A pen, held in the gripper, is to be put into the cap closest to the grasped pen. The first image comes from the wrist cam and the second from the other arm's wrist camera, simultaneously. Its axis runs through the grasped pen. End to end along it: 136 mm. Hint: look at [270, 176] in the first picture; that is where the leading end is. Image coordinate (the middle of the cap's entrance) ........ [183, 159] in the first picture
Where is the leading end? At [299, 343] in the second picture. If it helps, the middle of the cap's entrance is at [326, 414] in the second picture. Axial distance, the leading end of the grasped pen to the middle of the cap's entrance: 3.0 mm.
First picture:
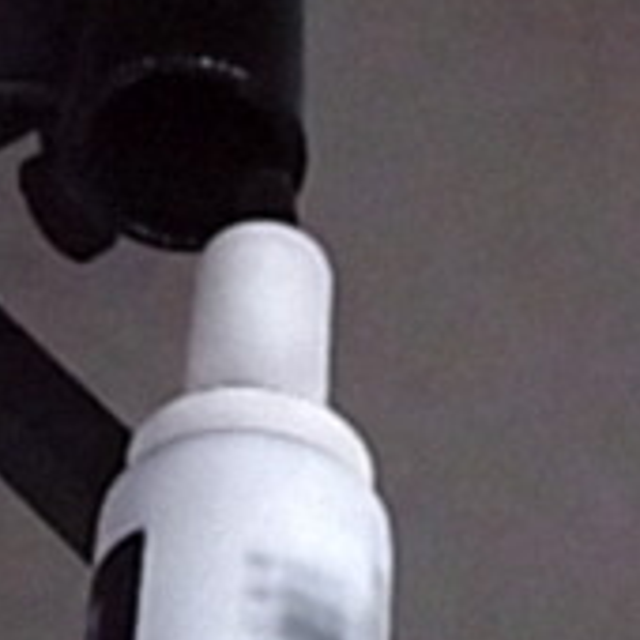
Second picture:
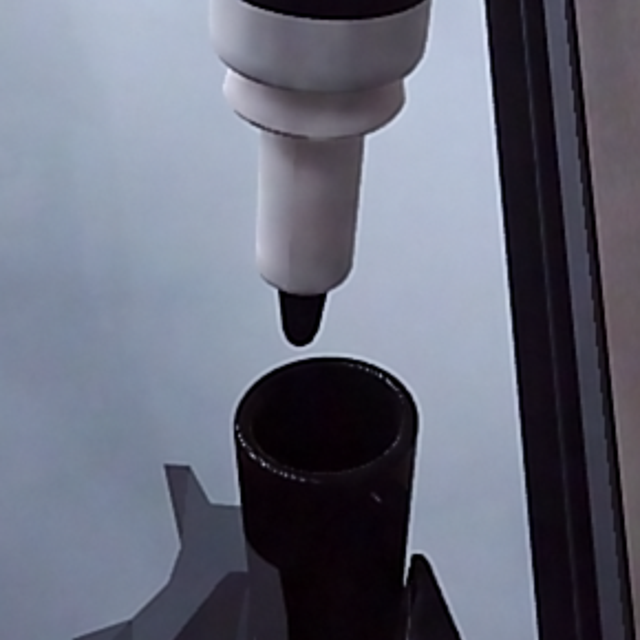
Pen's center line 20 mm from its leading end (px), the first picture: [252, 432]
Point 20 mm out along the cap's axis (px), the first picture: [161, 396]
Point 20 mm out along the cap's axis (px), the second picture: [328, 198]
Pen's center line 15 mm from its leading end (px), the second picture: [309, 185]
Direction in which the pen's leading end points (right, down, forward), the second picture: [-0.11, 0.86, 0.50]
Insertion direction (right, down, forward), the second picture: [-0.06, 0.86, 0.50]
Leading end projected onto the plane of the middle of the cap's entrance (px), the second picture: [299, 372]
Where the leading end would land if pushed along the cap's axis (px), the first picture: [272, 142]
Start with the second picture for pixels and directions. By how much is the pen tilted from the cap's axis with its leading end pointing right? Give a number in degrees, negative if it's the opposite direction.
-3
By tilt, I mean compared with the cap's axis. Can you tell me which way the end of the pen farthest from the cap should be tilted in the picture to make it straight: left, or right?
Left
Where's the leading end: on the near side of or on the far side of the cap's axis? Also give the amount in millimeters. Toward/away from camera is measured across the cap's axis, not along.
4.9 mm to the far side
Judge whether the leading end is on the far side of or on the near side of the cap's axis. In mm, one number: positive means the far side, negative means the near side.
+4.9
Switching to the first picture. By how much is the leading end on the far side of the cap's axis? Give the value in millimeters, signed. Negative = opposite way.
-1.9
